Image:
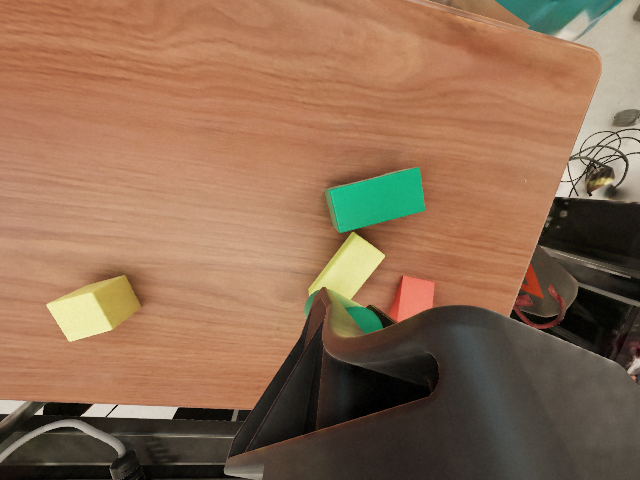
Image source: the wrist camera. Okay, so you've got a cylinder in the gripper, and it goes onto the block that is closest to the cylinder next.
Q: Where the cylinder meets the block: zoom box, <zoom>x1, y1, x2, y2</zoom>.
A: <zoom>220, 130, 460, 370</zoom>
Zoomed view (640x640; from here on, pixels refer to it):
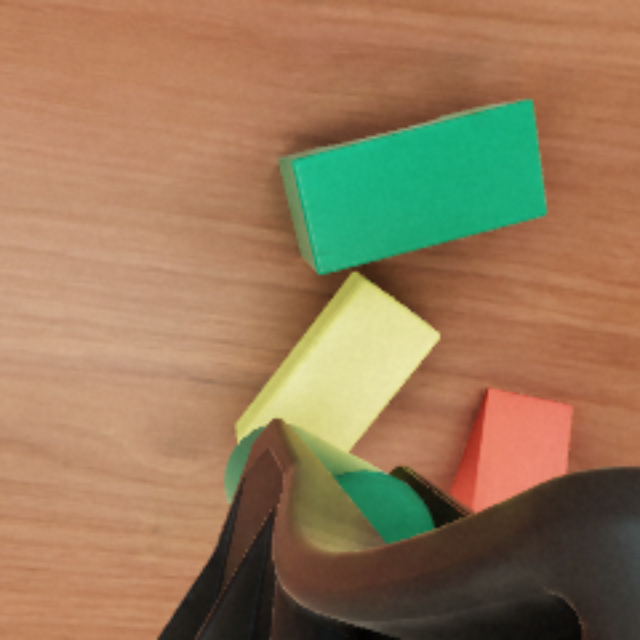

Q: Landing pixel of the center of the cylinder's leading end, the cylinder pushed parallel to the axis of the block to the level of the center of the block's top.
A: (273, 460)

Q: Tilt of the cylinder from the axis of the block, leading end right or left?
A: left

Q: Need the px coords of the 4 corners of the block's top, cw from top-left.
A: (365, 278), (444, 336), (314, 496), (235, 447)

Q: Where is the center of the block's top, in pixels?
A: (339, 392)

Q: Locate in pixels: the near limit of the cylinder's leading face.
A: (256, 427)

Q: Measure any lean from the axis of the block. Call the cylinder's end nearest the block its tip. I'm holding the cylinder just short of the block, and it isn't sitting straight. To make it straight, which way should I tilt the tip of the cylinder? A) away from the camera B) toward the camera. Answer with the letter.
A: B

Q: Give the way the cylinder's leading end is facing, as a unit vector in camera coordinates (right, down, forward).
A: [-0.23, 0.04, 0.97]

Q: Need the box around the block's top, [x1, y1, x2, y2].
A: [235, 278, 444, 496]

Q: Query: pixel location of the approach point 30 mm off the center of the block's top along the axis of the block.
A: (365, 442)

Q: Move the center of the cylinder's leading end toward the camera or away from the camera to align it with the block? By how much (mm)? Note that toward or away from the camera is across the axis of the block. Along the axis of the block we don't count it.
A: toward, 13.5 mm

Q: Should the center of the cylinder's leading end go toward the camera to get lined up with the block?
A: yes
